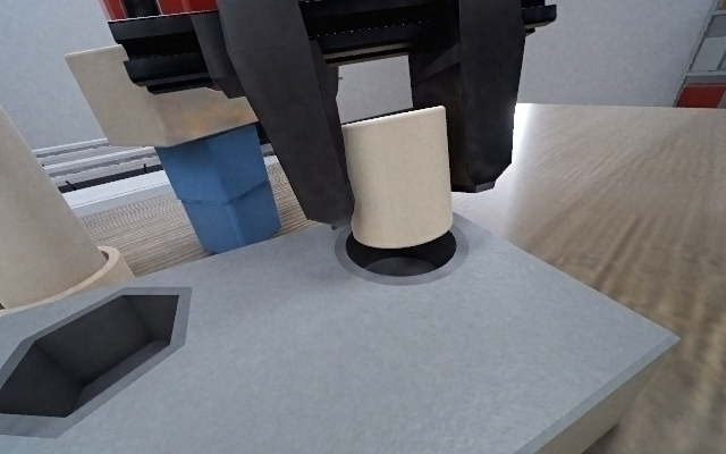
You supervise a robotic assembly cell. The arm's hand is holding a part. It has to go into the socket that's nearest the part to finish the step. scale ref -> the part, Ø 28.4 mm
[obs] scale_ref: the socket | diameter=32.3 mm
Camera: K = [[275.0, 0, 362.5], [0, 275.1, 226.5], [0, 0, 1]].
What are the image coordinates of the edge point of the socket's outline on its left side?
(346, 241)
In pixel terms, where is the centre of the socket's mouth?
(399, 240)
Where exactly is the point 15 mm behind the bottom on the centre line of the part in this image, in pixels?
(394, 175)
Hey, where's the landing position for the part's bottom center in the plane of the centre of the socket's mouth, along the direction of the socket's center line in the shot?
(401, 239)
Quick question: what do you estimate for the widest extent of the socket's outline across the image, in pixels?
111 px
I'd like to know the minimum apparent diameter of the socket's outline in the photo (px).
61 px
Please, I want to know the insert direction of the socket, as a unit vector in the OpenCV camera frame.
[0.08, 0.86, 0.50]
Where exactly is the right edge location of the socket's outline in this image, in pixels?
(455, 240)
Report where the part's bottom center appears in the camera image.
(401, 226)
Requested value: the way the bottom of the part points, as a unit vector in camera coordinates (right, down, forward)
[0.18, 0.91, 0.36]
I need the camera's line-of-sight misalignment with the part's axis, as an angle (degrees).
68 deg
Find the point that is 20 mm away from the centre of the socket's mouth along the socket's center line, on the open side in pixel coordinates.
(398, 176)
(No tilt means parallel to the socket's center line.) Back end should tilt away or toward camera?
toward
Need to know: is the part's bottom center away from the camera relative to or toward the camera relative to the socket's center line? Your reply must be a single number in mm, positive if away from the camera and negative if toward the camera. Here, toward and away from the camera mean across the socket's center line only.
0.5
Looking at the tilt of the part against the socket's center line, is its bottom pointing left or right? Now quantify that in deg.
Right, 7 deg
